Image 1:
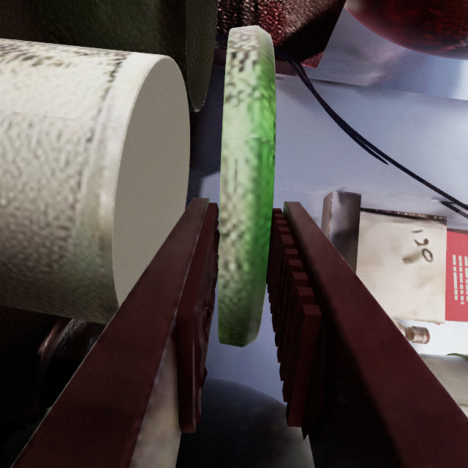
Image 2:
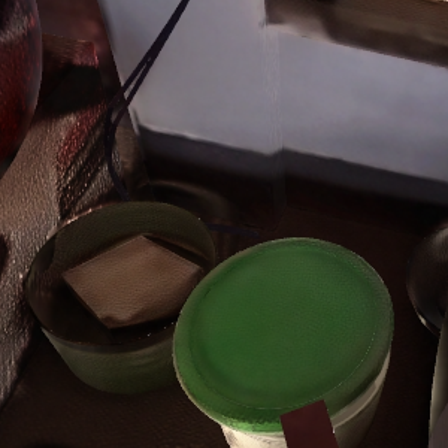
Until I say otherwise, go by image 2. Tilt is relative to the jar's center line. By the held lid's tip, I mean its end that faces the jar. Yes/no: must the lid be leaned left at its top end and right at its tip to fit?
no
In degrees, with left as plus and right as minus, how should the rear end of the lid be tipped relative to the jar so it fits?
-6°
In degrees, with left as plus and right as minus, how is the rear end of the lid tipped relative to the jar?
+6°
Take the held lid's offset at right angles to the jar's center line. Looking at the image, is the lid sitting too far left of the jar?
Yes
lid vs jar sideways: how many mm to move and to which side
5.9 mm, right
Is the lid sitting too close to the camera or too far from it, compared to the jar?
Too close
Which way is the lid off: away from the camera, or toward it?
toward
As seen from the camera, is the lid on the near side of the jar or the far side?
near
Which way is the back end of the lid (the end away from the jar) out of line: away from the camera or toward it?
Away from the camera
